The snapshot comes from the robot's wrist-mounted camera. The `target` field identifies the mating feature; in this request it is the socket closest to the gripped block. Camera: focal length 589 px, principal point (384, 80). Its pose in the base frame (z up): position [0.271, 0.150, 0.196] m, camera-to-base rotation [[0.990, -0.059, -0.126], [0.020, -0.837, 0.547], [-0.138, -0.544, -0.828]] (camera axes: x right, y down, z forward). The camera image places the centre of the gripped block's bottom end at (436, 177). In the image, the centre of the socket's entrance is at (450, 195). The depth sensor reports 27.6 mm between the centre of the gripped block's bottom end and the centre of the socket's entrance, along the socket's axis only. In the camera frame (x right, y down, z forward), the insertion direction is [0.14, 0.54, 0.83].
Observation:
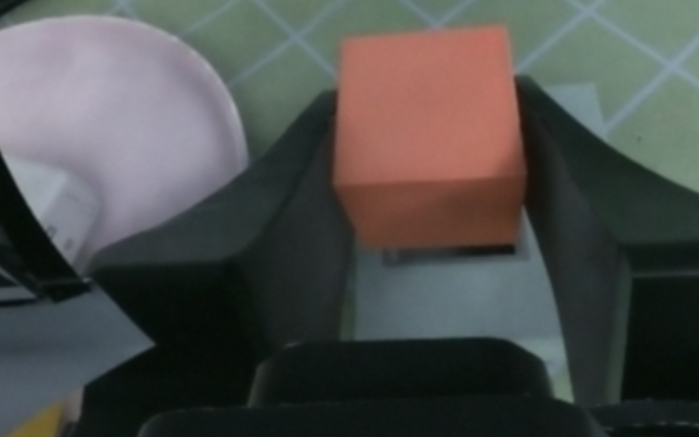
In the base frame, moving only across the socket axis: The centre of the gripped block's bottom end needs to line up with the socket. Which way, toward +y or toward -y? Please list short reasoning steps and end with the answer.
Move to the right ≈ 3.0 mm, along [1.00, 0.09, 0.00]
Move further from the camera ≈ 6.1 mm, along [-0.09, 1.00, 0.00]
y: 3.0 × 0.09 + 6.1 × 1.0 = 6.4 mm
=> +y

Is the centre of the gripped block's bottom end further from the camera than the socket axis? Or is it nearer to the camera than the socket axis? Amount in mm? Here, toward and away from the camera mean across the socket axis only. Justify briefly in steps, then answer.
Leading end at (436, 177), socket at (450, 195)
Gap along the axis ≈ 27.6 mm
Pushed straight in, it lands at (442, 217)
Its miss has a component of 20.6 px nearer to the camera
Scale that way ≈ 3.36 px/mm
Offset = 20.6 / 3.36 = 6.1 mm
=> Nearer, 6.1 mm

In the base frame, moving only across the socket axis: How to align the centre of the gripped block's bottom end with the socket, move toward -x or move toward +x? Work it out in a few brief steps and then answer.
Move to the right ≈ 3.0 mm, along [1.00, 0.09, 0.00]
Move further from the camera ≈ 6.1 mm, along [-0.09, 1.00, 0.00]
x: 3.0 × 1.0 + 6.1 × -0.09 = 2.5 mm
=> +x

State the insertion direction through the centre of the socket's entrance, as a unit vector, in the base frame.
[0.00, 0.00, -1.00]

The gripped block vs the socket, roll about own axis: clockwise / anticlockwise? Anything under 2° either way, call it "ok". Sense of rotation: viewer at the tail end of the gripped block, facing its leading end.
ok

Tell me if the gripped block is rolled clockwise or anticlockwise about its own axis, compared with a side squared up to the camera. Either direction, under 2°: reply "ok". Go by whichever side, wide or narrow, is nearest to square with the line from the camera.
Clockwise

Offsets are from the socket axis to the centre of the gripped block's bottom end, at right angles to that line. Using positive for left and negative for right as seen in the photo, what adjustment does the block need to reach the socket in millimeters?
-3.0 mm

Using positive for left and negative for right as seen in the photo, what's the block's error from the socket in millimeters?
+3.0 mm

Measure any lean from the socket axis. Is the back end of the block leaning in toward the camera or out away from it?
away

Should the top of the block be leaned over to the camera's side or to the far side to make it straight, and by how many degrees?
To the camera's side, 2 degrees.

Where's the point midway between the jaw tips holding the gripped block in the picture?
(430, 119)

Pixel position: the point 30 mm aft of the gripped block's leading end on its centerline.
(426, 111)

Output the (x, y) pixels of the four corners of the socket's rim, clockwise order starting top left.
(387, 144), (506, 136), (522, 254), (389, 260)

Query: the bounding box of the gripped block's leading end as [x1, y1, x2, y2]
[362, 111, 519, 250]

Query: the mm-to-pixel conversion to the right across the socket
3.5

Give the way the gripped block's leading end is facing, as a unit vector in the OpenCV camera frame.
[0.14, 0.57, 0.81]
